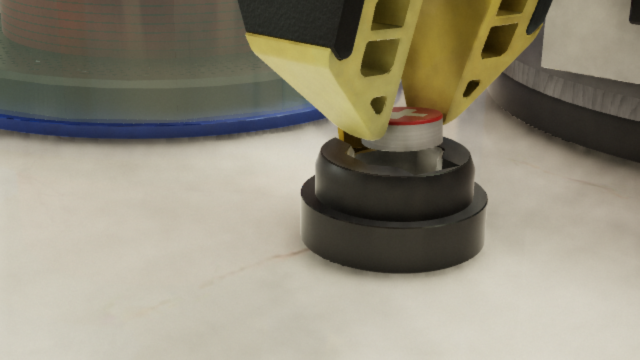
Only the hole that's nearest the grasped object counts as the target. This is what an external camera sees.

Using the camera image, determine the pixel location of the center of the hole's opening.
[399, 152]
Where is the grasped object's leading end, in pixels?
[402, 142]
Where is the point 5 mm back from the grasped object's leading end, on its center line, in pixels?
[401, 124]
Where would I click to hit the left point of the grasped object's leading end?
[361, 143]
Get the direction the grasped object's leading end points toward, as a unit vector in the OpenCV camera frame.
[0.03, 0.97, 0.25]
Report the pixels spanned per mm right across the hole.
3.7
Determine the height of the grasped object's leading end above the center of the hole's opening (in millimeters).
3.0
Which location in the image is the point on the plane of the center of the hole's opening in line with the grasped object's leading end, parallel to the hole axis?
[401, 153]
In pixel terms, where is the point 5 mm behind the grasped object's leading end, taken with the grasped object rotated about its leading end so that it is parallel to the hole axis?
[402, 125]
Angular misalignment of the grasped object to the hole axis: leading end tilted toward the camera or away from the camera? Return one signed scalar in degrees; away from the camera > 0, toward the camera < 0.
-5
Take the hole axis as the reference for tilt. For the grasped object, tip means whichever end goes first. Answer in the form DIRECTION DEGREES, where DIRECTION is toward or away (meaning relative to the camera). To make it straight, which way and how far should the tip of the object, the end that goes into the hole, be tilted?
away 5
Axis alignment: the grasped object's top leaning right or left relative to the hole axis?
Left
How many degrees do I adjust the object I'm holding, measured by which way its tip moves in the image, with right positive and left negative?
-3°
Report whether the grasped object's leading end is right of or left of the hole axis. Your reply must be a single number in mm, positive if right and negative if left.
0.5
